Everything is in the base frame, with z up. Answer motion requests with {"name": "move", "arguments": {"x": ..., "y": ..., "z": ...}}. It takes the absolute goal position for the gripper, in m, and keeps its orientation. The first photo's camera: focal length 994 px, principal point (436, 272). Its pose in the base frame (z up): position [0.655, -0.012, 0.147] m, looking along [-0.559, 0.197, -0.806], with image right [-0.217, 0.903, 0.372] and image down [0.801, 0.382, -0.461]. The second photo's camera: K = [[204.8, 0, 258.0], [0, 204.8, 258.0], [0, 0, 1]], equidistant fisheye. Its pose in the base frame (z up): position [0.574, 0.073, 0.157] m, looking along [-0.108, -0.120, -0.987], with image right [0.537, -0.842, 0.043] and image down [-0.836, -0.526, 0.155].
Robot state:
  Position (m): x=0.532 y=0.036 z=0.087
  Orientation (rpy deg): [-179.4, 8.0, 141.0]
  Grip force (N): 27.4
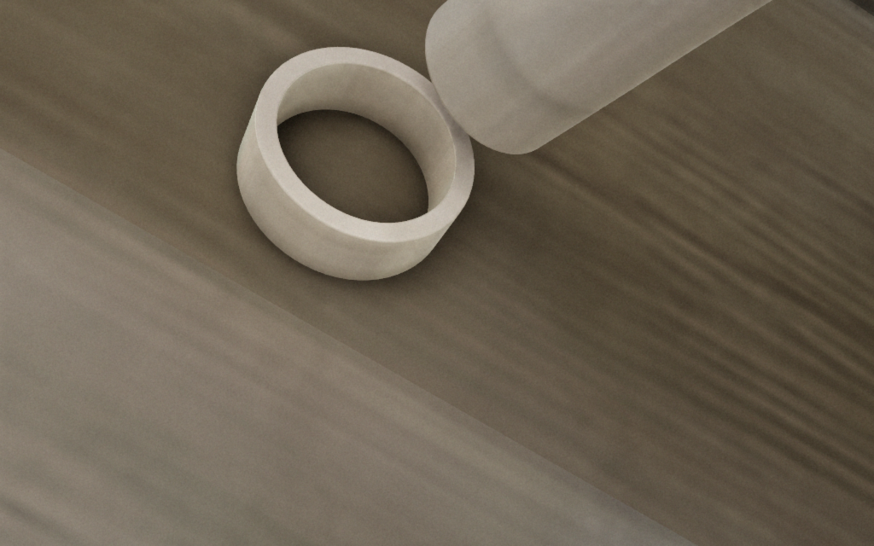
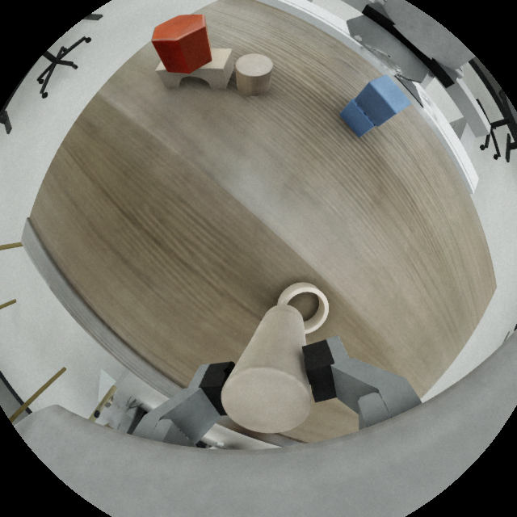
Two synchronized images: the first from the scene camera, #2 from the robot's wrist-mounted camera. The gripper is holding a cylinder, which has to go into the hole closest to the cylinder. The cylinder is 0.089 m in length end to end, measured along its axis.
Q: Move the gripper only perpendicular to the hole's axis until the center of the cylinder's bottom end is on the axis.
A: {"name": "move", "arguments": {"x": 0.545, "y": 0.021, "z": 0.087}}

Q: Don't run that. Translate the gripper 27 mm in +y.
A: {"name": "move", "arguments": {"x": 0.532, "y": 0.063, "z": 0.087}}
